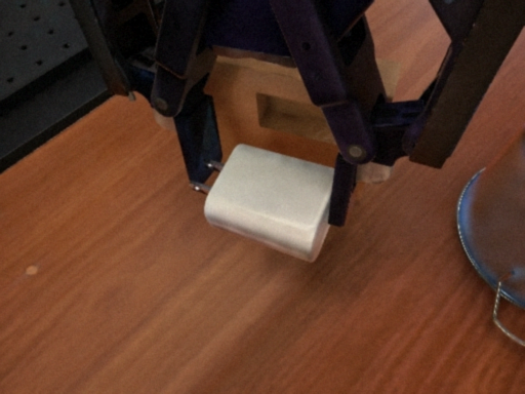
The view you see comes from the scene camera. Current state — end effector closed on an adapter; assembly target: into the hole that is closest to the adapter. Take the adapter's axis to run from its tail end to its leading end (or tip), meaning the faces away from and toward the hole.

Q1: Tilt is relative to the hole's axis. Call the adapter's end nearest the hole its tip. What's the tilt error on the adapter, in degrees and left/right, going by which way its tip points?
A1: 5° right
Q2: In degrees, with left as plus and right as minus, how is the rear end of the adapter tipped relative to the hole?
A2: +5°
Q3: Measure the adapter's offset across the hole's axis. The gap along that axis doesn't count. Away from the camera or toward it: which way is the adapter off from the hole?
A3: away
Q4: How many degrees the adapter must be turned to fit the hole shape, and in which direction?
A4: 6° clockwise
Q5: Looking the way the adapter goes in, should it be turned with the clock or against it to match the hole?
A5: With it
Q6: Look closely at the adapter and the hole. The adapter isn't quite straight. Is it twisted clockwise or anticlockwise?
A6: anticlockwise
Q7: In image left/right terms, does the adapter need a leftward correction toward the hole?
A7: Yes
